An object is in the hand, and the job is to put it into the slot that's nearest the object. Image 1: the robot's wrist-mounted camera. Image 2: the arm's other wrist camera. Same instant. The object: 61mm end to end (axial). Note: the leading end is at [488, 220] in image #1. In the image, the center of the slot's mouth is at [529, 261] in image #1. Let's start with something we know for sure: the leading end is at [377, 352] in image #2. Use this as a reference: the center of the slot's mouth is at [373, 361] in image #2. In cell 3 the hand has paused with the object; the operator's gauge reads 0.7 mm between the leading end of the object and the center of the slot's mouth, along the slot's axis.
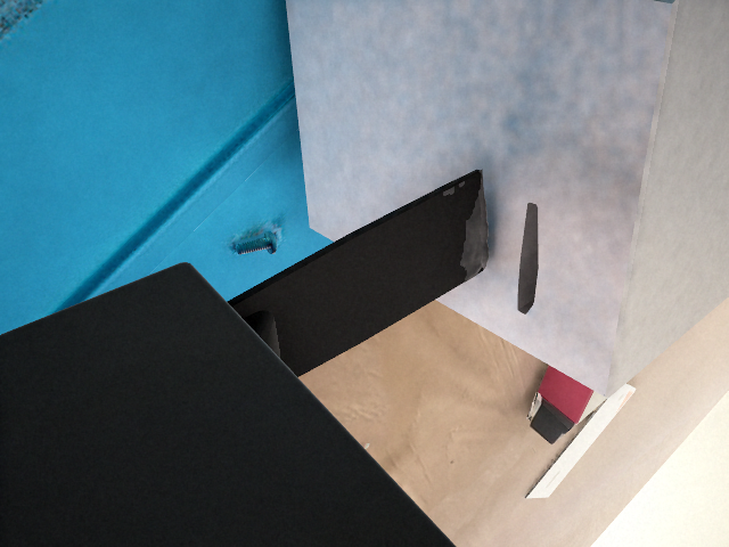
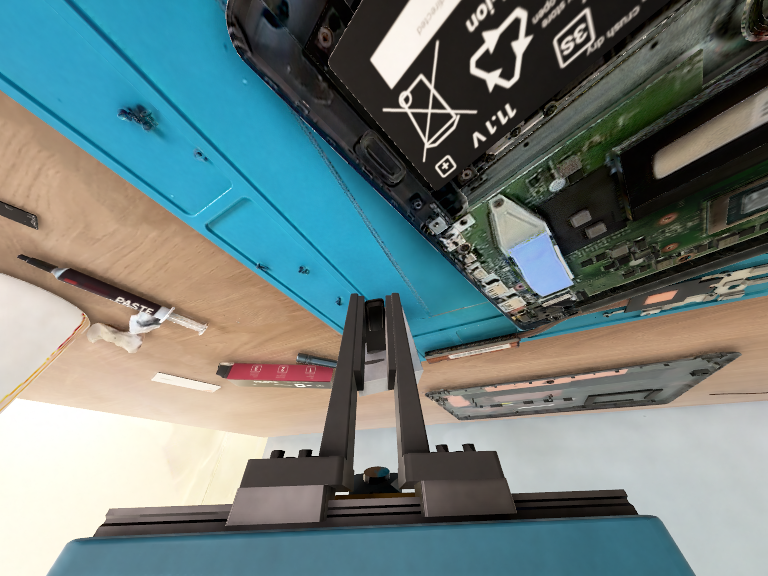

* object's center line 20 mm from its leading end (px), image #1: [363, 289]
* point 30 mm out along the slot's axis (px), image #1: [336, 381]
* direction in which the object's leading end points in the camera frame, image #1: [0.76, -0.41, 0.51]
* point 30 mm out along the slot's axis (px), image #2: [373, 341]
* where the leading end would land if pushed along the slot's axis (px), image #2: [377, 352]
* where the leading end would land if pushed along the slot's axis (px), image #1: [491, 218]

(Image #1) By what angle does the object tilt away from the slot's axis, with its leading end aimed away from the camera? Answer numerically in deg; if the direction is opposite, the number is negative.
-1

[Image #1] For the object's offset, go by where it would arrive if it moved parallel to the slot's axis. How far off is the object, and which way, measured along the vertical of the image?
6.8 mm toward the top

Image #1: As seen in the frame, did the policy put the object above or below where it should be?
Above

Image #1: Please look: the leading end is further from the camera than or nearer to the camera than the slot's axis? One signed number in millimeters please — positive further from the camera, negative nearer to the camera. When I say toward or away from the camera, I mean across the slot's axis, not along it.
+1.7

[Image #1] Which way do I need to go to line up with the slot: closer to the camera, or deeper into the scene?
Closer to the camera.

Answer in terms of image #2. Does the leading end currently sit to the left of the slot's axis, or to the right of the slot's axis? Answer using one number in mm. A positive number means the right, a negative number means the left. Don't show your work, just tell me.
+2.6

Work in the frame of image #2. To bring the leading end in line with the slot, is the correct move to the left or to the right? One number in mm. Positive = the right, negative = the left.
-2.6
